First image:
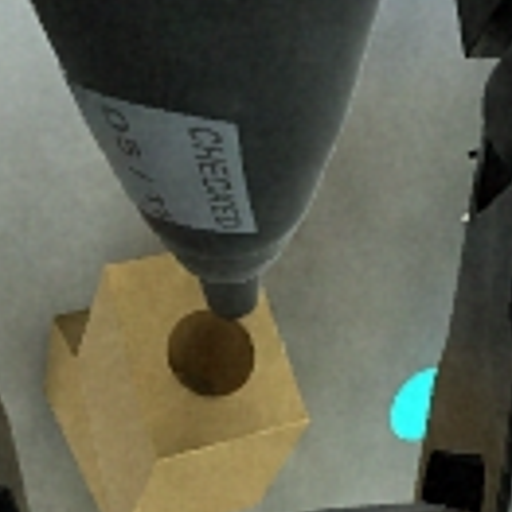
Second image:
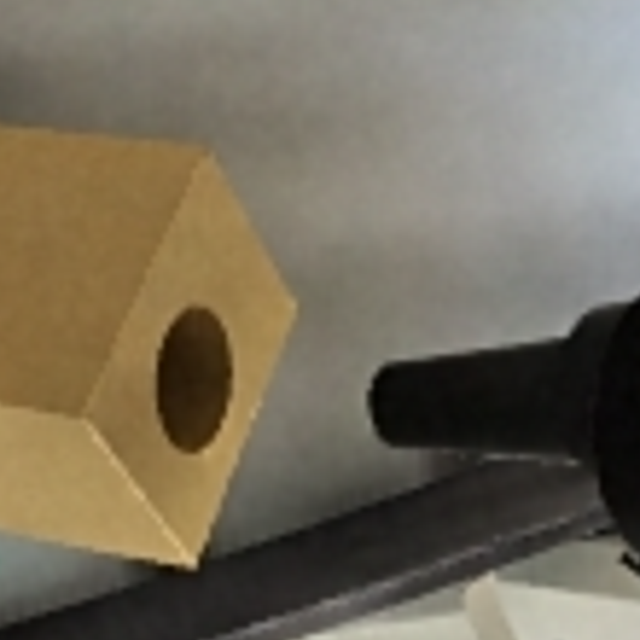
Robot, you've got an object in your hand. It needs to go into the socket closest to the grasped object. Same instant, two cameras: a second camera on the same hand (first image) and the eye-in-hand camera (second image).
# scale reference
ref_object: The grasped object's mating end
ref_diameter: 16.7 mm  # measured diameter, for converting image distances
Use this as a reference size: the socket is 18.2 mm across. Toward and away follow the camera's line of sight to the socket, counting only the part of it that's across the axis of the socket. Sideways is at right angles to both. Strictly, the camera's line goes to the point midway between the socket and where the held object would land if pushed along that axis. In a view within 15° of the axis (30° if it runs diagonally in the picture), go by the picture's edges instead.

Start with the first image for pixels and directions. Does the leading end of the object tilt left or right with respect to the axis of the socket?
right
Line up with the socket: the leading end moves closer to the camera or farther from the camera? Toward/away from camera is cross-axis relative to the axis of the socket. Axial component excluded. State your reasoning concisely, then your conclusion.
The first image: leading end at [232, 292], socket at [211, 352]
The second image: leading end at [397, 405], socket at [195, 379]
Let g be the gap along the axis, d the offset away from the first image's camera, and s the offset to the right in the first image
s ≈ -1.0 mm
In the first image it looks 10.6 mm out along the axis: 0.49 g + 0.87 d = 10.6
In the second image it looks 22.8 mm out along the axis: 0.86 g + 0.48 d + 0.15 s = 22.8
Solving: g = 29.0 mm, d = -4.2 mm
Answer: farther
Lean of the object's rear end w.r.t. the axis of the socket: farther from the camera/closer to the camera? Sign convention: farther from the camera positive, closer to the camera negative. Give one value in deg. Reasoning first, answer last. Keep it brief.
Leading end at [232, 292]
50 mm back along its center line: [225, 166]
If it were straight, that would be at [305, 129]
The difference has a component of 59.3 px closer to the camera
At about 5.21 px/mm, that's 59.3 / 5.21 = 11.4 mm
Its rear end leans asin(11.4 / 50) = 13° that way, so its leading end points farther from the camera
Answer: -13
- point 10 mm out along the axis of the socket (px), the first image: [222, 327]
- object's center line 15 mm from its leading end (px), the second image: [503, 402]
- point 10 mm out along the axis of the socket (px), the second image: [268, 389]
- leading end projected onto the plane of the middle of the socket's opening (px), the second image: [178, 378]
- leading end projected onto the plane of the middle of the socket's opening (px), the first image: [199, 366]
